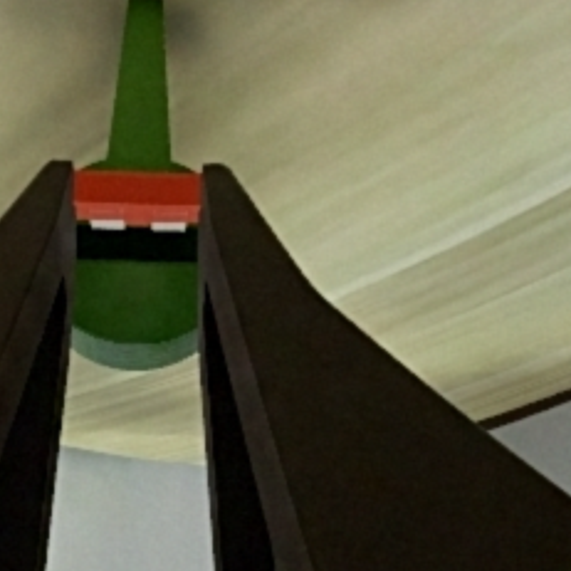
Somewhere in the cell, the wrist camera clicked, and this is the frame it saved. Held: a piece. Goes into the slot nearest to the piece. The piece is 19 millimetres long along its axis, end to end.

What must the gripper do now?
Swing the piece's rear end 10° further from the camera, pivoting on its leading end. Then guide it straight in.
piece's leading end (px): (138, 228)
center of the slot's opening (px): (135, 244)
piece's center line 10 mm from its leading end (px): (137, 208)
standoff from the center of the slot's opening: 6.3 mm
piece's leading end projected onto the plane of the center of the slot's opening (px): (138, 245)
